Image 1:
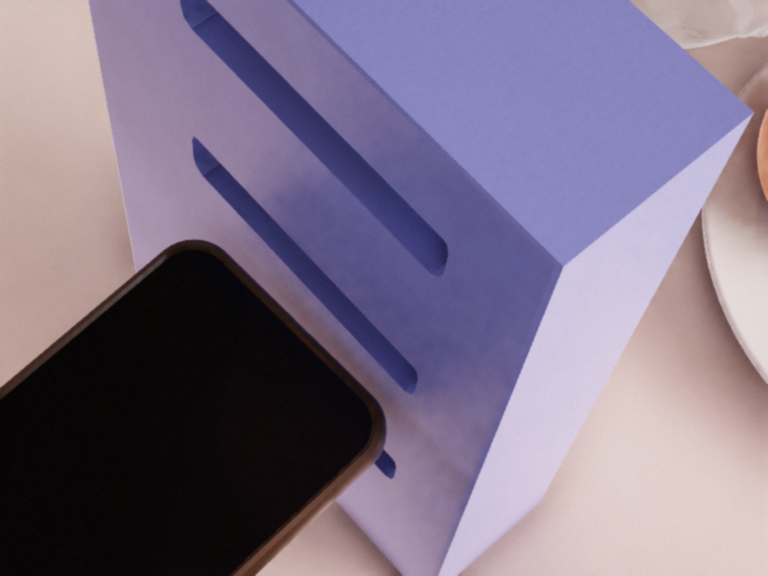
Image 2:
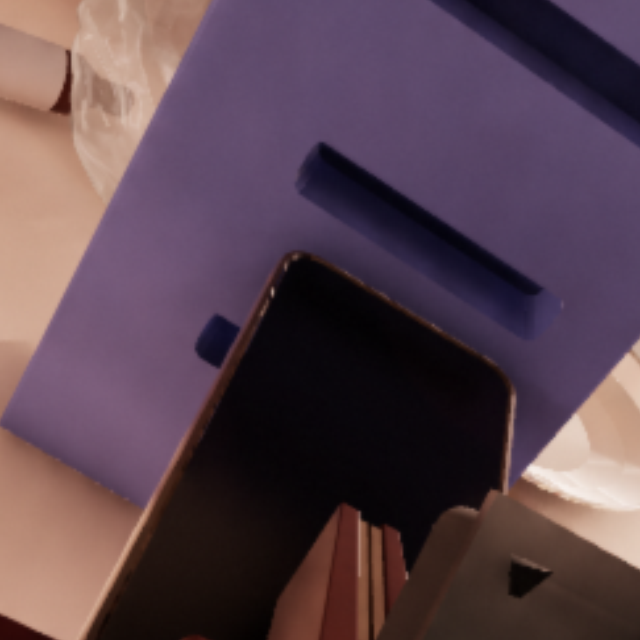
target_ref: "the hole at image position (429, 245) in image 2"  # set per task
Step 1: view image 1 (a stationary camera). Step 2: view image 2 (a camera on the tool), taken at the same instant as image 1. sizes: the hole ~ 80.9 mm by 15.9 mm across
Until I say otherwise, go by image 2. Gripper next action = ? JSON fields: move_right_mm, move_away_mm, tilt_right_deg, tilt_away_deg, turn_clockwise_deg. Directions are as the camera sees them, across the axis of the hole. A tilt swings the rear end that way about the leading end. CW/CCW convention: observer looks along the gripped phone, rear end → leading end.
{"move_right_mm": 1.6, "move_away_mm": -21.8, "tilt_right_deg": -1, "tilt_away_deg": -6, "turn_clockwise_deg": 0}
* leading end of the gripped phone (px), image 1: (298, 325)
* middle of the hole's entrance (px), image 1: (300, 264)
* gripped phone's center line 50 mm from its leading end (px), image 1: (144, 463)
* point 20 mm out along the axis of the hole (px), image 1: (234, 313)
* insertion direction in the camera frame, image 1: [0.74, -0.57, 0.34]
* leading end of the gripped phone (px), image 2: (399, 319)
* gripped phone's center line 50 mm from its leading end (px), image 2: (370, 423)
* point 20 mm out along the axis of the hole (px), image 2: (420, 272)
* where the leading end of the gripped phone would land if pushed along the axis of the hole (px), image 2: (401, 313)
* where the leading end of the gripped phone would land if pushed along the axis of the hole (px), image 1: (310, 316)
